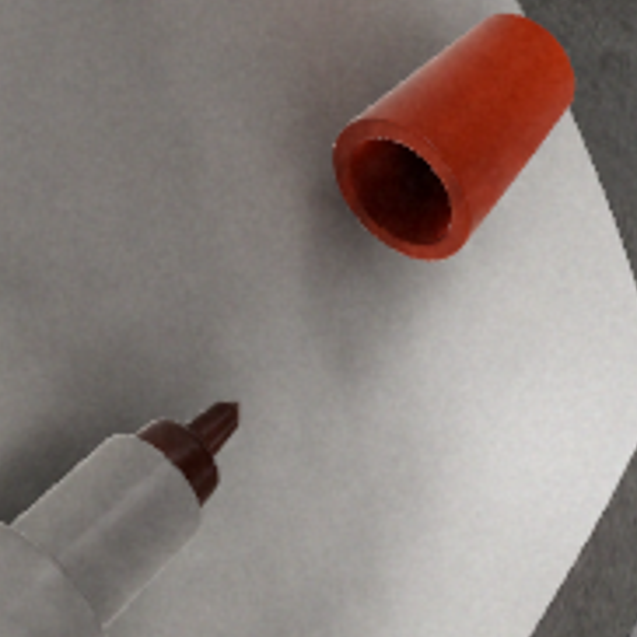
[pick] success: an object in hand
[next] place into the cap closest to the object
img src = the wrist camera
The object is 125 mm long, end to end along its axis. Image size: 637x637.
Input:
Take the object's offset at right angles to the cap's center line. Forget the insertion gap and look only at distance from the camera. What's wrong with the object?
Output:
Too far from the camera.

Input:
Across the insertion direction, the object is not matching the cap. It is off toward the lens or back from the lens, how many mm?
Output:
Back from the lens, 3.1 mm.

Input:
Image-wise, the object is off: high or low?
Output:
Low

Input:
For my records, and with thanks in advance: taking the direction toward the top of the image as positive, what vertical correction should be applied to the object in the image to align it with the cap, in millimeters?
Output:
+3.2 mm

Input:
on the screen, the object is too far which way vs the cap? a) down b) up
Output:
a
